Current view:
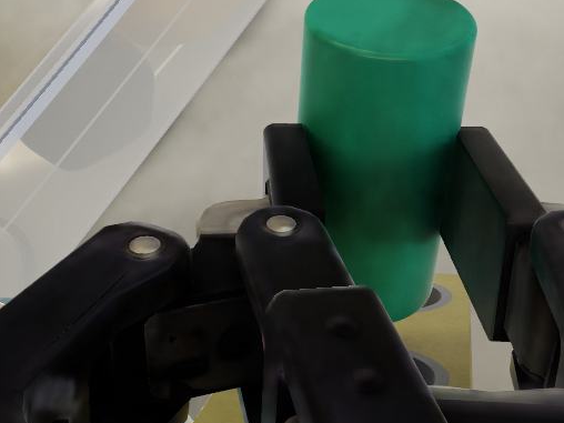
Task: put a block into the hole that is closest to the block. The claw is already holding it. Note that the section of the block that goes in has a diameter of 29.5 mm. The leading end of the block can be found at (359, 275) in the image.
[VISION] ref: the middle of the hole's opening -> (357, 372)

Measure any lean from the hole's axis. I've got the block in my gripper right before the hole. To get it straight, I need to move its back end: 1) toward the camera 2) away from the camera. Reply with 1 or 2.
2
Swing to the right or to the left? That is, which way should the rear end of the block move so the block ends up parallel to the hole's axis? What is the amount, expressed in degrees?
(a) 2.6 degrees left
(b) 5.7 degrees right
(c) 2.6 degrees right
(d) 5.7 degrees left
d
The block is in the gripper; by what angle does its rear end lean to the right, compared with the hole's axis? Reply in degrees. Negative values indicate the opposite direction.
5.7
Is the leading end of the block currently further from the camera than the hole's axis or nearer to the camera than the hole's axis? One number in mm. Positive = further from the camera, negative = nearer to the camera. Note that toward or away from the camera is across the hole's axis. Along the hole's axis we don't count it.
5.3
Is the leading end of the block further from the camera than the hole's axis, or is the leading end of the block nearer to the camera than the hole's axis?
Further
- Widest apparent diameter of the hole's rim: 153 px
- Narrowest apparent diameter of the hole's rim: 56 px
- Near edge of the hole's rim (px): (358, 403)
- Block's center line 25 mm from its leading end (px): (370, 177)
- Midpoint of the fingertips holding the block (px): (370, 167)
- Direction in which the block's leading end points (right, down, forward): [0.01, 0.86, 0.51]
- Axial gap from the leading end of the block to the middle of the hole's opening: 18.5 mm
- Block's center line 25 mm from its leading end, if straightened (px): (356, 154)
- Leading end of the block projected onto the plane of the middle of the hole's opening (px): (361, 363)
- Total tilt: 27.5 degrees
